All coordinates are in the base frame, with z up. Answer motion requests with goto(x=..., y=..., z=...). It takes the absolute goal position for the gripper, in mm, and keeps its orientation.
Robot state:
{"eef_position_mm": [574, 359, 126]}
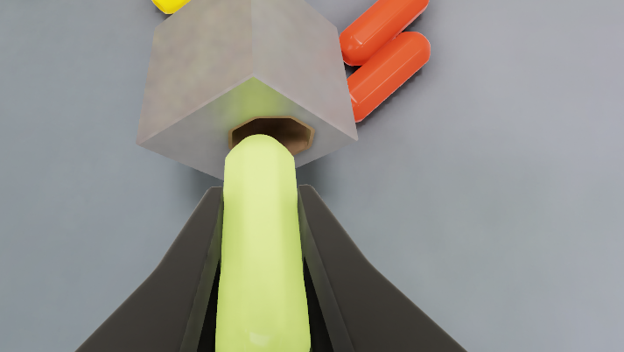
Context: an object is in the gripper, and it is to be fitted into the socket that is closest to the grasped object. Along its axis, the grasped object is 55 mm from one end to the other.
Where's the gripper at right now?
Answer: [574, 359, 126]
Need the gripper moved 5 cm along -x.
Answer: goto(x=524, y=359, z=126)
